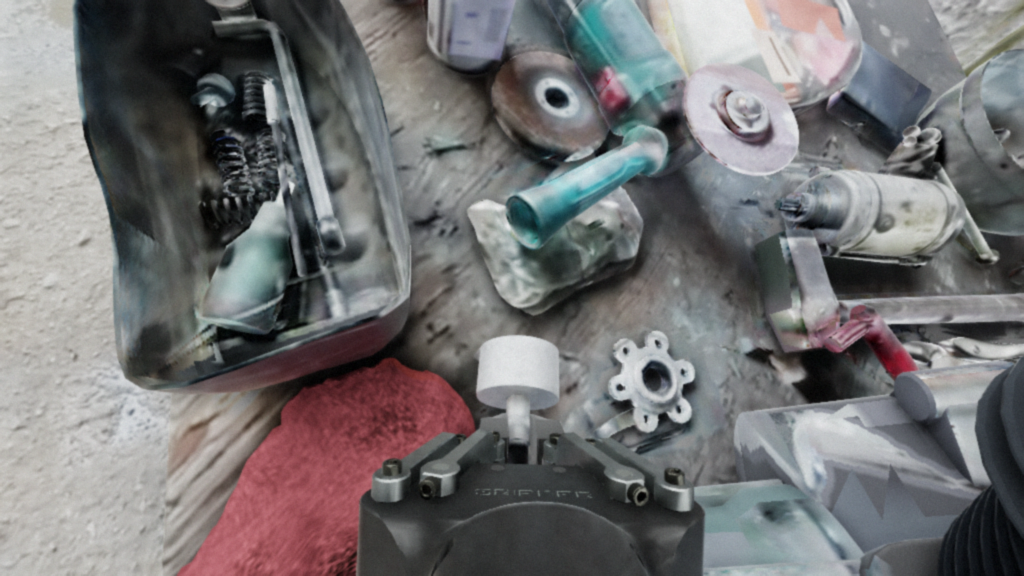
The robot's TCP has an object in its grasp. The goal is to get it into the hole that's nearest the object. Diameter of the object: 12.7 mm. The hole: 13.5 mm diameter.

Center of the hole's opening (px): (517, 398)
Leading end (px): (518, 398)
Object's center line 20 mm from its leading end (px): (517, 431)
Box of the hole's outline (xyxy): [505, 395, 529, 402]
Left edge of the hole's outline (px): (505, 398)
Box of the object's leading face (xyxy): [506, 392, 529, 405]
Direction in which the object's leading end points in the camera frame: [0.02, -0.66, 0.75]
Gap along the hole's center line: 1 mm
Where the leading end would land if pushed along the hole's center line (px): (518, 396)
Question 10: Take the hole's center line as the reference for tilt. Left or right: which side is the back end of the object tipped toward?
Right
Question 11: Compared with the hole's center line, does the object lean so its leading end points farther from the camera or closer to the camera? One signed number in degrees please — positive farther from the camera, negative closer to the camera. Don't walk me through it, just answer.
16
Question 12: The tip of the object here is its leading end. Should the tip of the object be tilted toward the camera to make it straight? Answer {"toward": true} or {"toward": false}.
{"toward": true}
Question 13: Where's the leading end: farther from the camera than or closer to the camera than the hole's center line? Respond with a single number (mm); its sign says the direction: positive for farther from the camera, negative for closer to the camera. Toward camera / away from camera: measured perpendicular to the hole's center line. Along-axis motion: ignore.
-5
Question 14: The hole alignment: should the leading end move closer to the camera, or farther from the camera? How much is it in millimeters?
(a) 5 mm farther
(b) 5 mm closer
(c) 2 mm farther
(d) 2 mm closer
a
